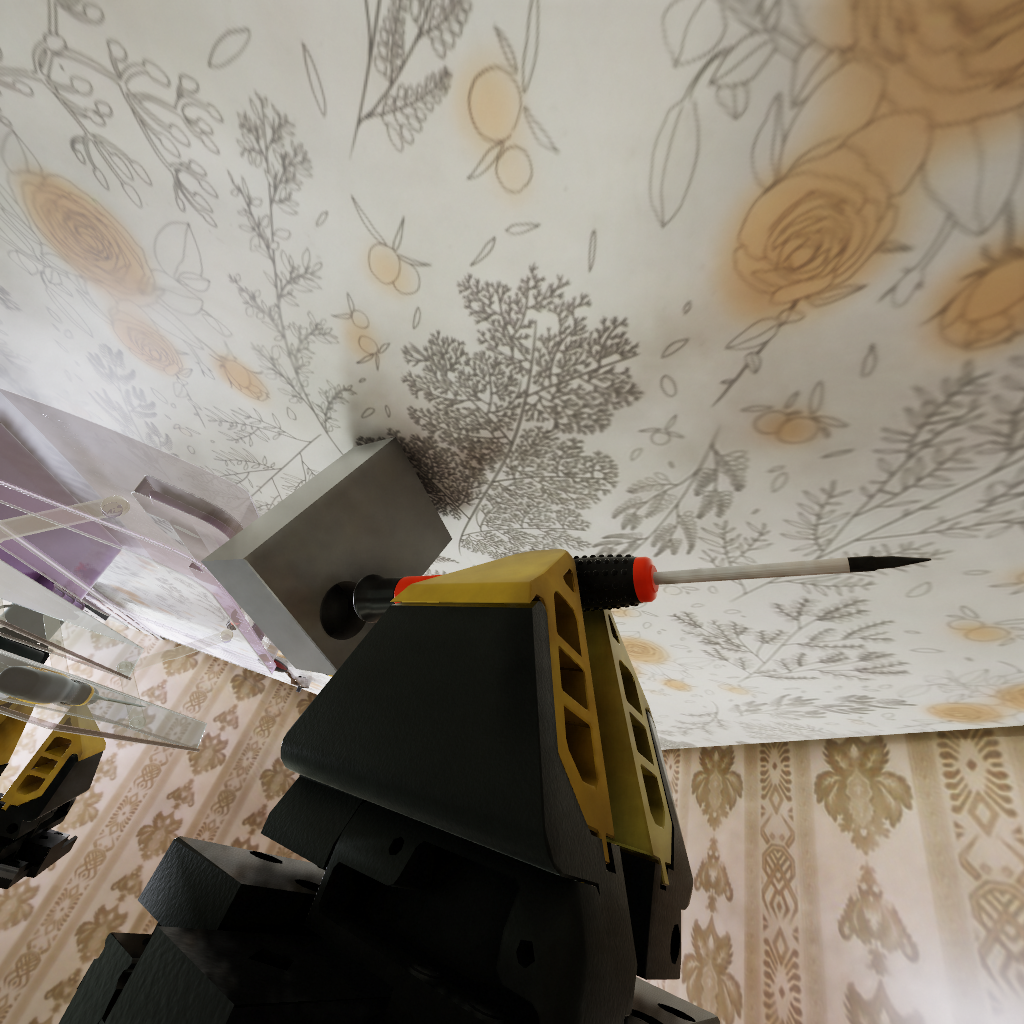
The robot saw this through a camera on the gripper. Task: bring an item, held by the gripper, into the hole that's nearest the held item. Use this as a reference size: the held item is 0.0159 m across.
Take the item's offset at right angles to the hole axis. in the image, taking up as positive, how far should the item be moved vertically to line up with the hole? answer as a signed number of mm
-4.1 mm

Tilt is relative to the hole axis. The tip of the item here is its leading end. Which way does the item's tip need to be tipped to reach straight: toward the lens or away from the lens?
Away from the lens, by 3°.

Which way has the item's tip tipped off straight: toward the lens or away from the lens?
Toward the lens, by 3°.

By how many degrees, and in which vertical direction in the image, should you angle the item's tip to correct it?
4° up

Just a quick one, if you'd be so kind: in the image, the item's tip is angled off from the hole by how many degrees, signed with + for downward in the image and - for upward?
+4°

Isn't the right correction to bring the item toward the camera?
Yes

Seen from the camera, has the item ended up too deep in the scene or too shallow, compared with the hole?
Too deep

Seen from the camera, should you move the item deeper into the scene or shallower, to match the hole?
Shallower
